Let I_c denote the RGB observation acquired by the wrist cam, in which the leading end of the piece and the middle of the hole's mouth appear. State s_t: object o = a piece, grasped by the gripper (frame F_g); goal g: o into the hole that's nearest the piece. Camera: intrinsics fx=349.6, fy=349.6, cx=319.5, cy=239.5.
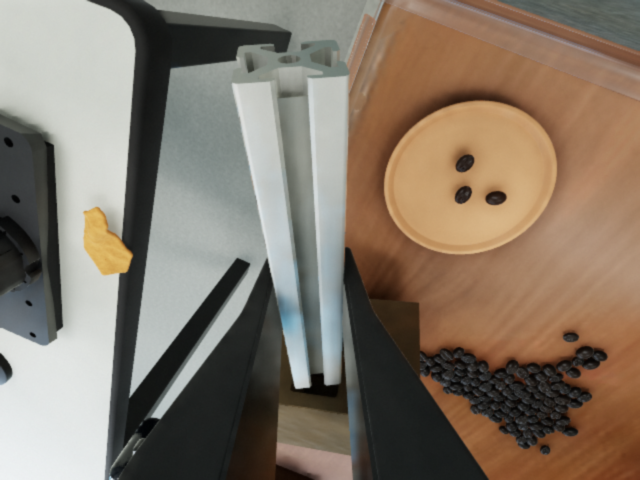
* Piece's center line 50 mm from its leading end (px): (310, 302)
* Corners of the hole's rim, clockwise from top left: (300, 348), (344, 353), (336, 397), (289, 391)
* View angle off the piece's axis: 25 degrees
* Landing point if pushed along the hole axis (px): (317, 372)
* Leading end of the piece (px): (315, 363)
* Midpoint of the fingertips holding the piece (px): (314, 260)

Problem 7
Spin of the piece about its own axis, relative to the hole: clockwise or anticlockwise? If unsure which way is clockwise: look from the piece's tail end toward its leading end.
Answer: Anticlockwise

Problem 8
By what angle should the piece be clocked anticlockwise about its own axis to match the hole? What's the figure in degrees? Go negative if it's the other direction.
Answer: -17
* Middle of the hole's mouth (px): (317, 371)
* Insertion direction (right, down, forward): [0.11, 0.76, 0.64]

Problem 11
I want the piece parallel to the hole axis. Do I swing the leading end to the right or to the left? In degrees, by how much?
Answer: Right, 4 degrees
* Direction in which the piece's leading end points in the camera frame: [0.03, 0.70, 0.71]

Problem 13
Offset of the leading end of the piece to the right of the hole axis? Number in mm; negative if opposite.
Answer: 0.0

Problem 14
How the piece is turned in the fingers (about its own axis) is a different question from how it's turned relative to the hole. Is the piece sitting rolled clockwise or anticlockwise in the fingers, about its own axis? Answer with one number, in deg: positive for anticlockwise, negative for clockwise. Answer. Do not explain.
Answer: +6

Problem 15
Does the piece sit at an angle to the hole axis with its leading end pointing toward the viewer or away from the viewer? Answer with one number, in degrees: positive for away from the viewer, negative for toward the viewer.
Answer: +6

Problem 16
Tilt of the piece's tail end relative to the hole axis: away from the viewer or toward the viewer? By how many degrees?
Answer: Toward, 6 degrees
